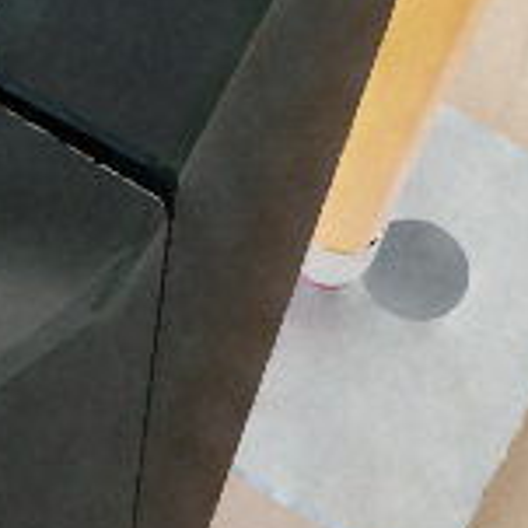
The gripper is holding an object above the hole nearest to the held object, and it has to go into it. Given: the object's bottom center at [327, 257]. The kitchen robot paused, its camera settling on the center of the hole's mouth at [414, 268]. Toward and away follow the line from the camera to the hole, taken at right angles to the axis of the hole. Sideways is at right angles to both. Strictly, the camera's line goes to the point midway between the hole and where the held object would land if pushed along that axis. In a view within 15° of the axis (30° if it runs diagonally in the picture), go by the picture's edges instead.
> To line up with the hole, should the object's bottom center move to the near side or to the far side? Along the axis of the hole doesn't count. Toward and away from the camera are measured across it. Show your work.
Bottom at [327, 257], hole at [414, 268]
Gap along the axis ≈ 3.3 mm
Pushed straight in, it lands at [321, 272]
Its miss has a component of 41.9 px to the near side
Scale that way ≈ 9.17 px/mm
Offset = 41.9 / 9.17 = 4.6 mm
Final answer: far side
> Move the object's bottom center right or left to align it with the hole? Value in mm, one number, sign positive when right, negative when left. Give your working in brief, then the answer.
Bottom at [327, 257], hole at [414, 268]
Gap along the axis ≈ 3.3 mm
Pushed straight in, it lands at [321, 272]
Its miss has a component of 83.9 px left
Scale that way ≈ 10.35 px/mm
Offset = 83.9 / 10.35 = 8.1 mm
Final answer: 8.1
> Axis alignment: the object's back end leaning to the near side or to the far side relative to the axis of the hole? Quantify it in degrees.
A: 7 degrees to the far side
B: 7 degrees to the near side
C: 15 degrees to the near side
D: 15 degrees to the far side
C
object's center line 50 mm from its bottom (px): [384, 106]
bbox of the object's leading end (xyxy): [292, 223, 362, 292]
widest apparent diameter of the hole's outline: 113 px
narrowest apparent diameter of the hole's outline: 99 px
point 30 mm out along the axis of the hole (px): [489, 116]
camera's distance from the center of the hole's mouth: 20.1 cm
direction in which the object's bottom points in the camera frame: [-0.11, 0.31, 0.94]
